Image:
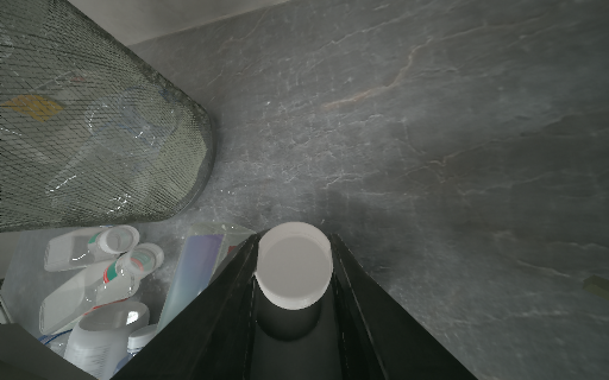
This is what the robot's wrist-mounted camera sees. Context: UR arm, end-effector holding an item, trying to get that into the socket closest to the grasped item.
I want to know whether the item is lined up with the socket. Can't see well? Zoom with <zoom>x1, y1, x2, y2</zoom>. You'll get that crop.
<zoom>180, 200, 360, 380</zoom>
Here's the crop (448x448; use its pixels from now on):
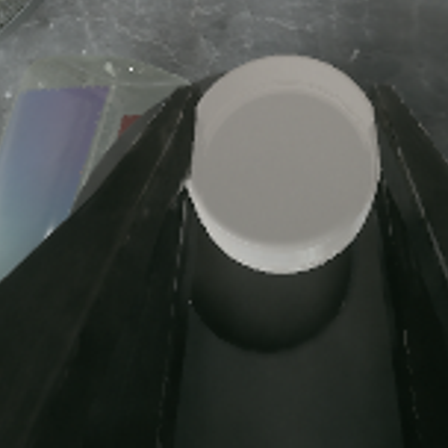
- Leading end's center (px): [285, 167]
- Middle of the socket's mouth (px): [271, 238]
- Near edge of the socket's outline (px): [255, 352]
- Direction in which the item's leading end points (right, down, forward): [-0.01, 0.69, 0.73]
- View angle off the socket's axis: 14°
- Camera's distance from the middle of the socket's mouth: 13.0 cm
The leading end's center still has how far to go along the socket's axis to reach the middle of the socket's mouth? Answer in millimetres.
Unclear when looking along the axis: probably 17 to 31 mm. A side view would help.
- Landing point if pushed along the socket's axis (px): [279, 204]
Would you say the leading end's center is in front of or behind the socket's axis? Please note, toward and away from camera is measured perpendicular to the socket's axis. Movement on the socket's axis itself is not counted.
Behind
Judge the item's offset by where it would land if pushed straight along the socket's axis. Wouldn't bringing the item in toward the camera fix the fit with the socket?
Yes
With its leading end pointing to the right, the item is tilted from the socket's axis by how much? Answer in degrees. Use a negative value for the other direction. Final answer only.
5
